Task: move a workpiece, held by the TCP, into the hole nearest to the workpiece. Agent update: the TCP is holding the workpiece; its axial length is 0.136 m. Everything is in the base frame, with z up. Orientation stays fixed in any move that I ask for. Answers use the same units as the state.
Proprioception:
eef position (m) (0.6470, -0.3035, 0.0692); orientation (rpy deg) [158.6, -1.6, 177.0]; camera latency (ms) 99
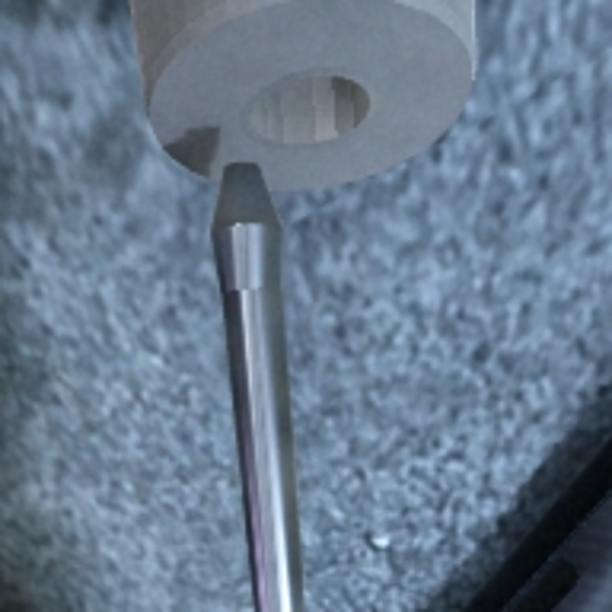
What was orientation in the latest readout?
[158.6, -1.6, 177.0]

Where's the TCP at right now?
(0.6470, -0.3035, 0.0692)
